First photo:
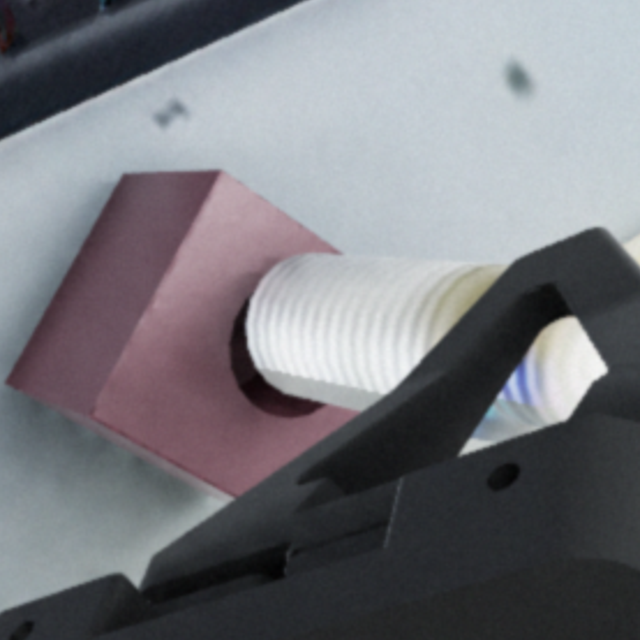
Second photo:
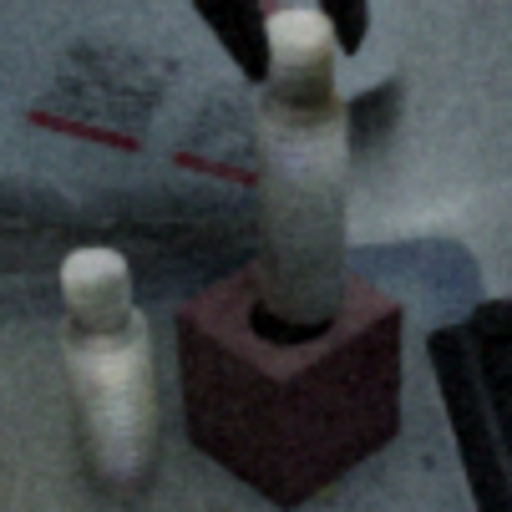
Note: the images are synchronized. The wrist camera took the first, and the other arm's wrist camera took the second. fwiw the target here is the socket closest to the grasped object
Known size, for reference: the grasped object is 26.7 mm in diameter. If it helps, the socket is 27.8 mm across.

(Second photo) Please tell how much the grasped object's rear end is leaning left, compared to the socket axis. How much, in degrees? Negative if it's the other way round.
0
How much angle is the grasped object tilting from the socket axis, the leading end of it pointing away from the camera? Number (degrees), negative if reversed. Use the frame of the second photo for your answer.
1
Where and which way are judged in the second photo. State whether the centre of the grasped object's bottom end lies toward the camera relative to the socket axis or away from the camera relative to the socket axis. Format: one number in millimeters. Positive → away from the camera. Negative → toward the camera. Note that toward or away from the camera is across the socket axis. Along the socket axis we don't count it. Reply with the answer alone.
0
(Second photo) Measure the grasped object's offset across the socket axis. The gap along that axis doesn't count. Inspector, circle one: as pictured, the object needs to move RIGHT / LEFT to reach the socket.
Left
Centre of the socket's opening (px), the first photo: [294, 345]
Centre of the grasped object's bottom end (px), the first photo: [303, 324]
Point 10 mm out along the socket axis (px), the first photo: [320, 351]
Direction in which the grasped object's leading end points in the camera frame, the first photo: [-0.51, -0.02, 0.86]
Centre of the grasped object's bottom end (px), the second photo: [306, 300]
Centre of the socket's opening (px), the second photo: [291, 317]
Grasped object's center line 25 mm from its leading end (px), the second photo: [303, 223]
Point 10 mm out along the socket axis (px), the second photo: [290, 287]
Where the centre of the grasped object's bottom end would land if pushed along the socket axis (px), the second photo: [306, 317]
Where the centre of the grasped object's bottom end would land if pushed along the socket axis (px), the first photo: [288, 321]
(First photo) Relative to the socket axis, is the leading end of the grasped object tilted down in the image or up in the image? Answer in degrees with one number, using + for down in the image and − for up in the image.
1
